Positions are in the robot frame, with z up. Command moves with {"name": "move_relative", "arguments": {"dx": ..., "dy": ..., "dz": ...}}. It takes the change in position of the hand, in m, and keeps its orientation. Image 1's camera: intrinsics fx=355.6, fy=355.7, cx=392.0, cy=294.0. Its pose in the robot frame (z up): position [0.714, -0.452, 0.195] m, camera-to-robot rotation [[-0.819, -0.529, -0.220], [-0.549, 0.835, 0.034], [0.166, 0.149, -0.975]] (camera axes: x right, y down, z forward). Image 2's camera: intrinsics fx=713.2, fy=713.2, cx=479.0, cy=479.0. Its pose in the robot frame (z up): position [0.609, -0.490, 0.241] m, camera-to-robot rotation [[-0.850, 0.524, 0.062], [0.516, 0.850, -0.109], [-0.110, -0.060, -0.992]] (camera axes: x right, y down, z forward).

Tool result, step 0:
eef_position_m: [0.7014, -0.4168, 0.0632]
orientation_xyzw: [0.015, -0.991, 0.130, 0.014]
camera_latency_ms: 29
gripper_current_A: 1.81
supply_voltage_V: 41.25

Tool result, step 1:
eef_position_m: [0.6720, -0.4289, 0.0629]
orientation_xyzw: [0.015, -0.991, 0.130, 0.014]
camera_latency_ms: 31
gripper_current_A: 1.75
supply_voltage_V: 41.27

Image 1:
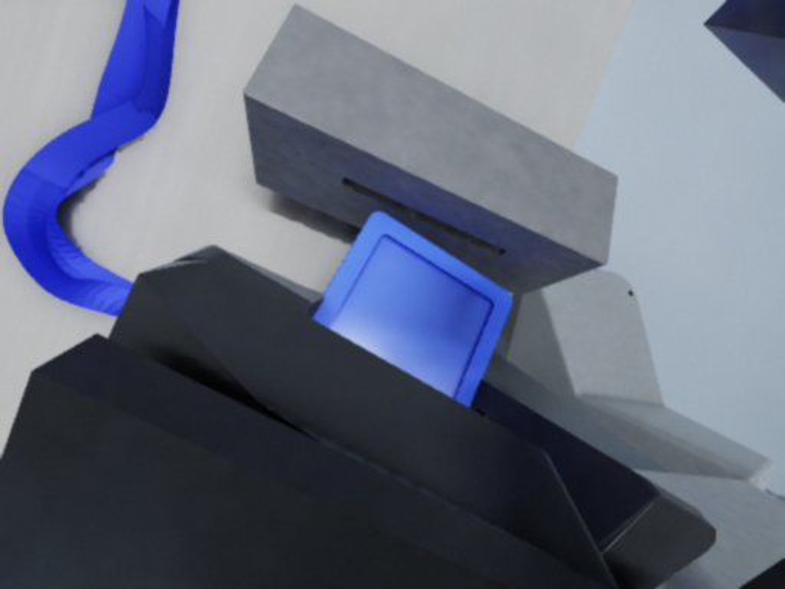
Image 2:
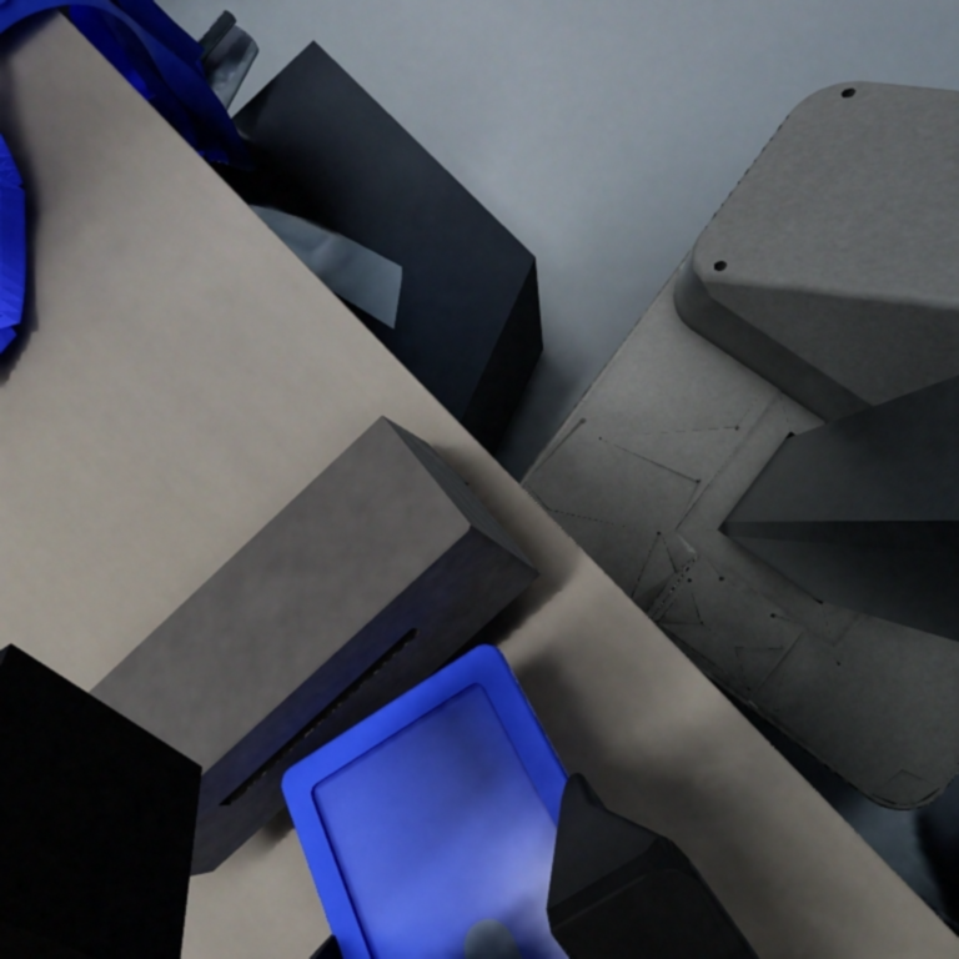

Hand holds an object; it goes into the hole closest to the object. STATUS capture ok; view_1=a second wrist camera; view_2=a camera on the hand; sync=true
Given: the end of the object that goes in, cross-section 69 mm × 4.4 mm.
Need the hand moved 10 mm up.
{"name": "move_relative", "arguments": {"dx": 0.0000, "dy": 0.0000, "dz": 0.0100}}

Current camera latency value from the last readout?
31 ms

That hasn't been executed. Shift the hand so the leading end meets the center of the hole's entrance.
{"name": "move_relative", "arguments": {"dx": 0.0154, "dy": -0.0065, "dz": 0.0026}}

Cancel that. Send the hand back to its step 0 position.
{"name": "move_relative", "arguments": {"dx": 0.0294, "dy": 0.0121, "dz": 0.0003}}
